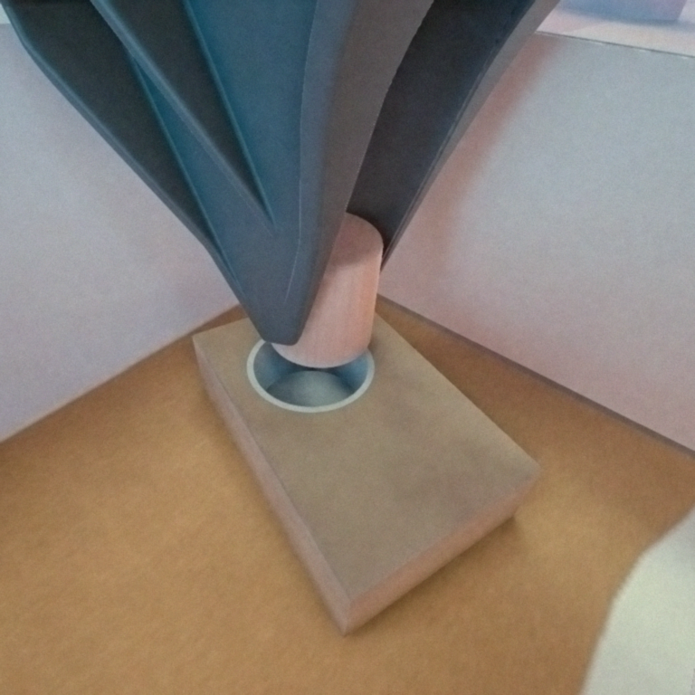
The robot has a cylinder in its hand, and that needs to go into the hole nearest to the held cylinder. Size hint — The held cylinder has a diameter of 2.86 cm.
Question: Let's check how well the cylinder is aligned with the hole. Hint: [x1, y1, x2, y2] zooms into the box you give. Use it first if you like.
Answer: [220, 260, 430, 470]
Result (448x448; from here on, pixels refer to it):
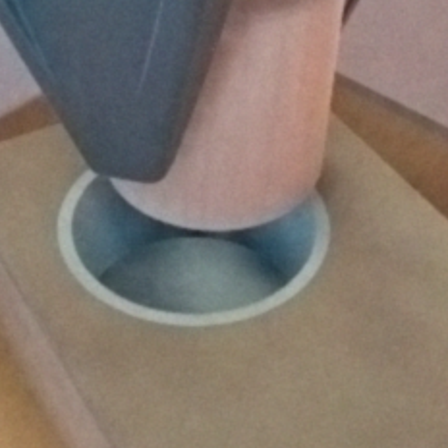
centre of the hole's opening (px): (195, 220)
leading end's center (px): (213, 153)
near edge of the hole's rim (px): (192, 314)
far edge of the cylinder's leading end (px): (214, 87)
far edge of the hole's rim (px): (197, 142)
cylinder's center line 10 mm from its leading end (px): (216, 93)
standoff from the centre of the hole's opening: 1.4 mm
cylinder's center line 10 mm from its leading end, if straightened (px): (215, 92)
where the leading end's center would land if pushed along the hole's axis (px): (213, 161)
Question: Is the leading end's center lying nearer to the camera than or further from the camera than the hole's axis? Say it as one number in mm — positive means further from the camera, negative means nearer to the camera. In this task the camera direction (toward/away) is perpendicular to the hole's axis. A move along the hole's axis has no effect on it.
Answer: 11.3
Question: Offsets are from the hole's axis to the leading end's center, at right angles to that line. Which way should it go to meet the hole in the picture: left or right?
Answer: Left
